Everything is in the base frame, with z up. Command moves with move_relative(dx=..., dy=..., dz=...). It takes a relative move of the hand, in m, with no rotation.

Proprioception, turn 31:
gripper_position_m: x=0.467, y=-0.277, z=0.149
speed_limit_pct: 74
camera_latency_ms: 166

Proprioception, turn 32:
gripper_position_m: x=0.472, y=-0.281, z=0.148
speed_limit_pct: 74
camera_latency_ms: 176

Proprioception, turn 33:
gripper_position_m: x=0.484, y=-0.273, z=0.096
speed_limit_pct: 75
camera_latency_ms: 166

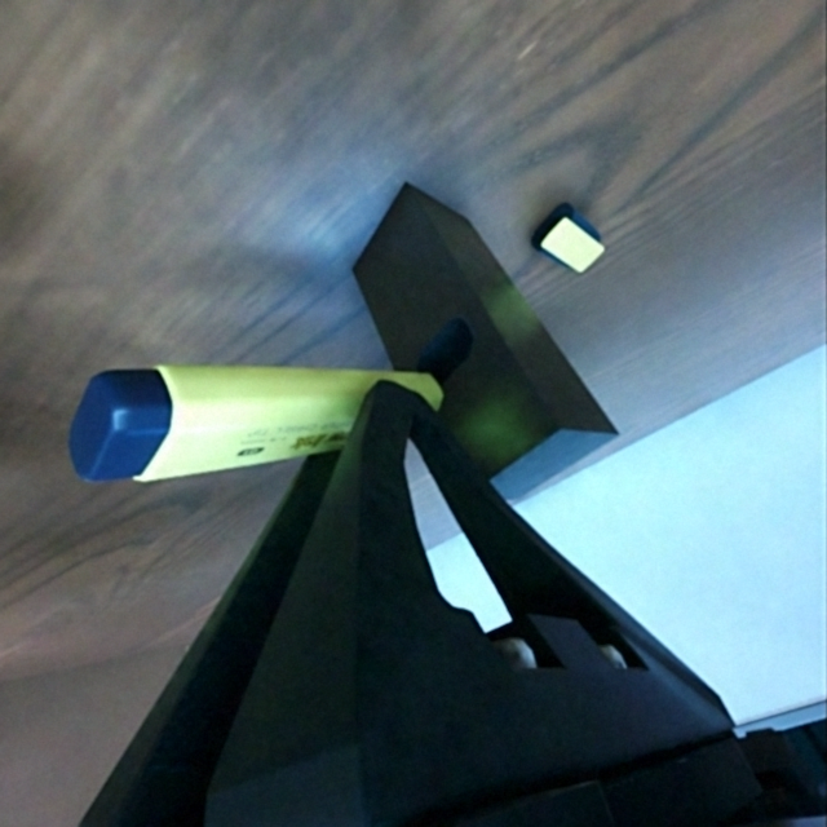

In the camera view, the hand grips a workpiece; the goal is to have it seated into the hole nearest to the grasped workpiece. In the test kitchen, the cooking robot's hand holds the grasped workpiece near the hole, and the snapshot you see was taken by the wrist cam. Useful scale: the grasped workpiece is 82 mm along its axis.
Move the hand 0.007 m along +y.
move_relative(dx=0.000, dy=0.007, dz=0.000)
